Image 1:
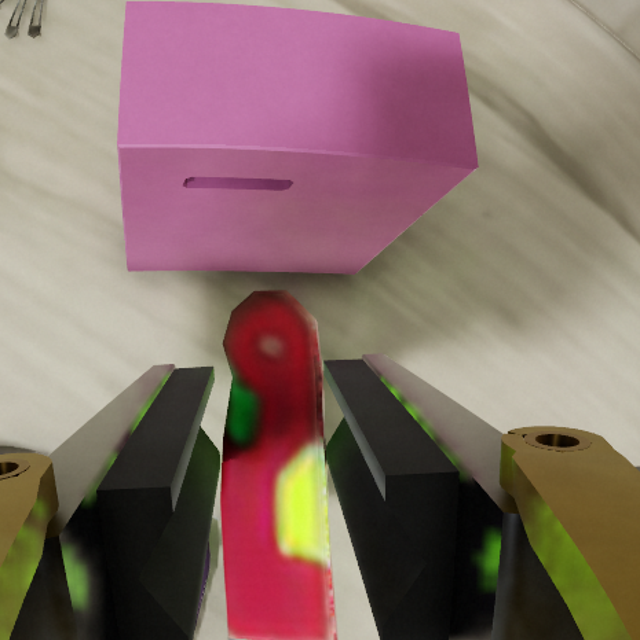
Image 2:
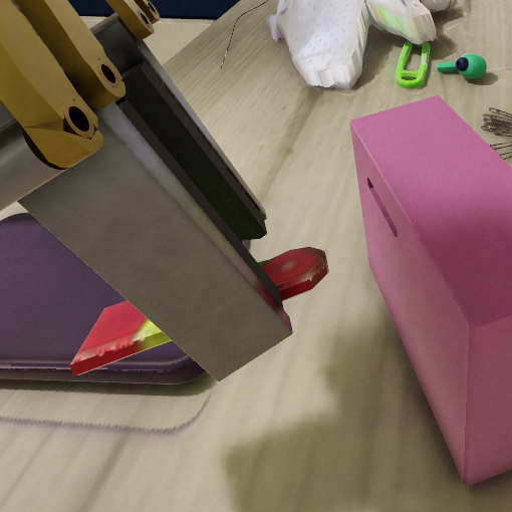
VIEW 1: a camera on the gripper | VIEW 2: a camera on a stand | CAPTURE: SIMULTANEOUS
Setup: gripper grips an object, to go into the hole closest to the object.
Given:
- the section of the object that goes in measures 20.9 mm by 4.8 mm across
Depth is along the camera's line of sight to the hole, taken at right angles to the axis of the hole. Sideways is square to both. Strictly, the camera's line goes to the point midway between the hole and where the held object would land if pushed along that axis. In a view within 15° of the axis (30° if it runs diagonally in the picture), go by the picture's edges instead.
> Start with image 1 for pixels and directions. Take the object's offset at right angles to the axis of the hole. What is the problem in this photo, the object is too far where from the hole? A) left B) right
B

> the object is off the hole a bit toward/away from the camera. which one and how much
away, 8 mm
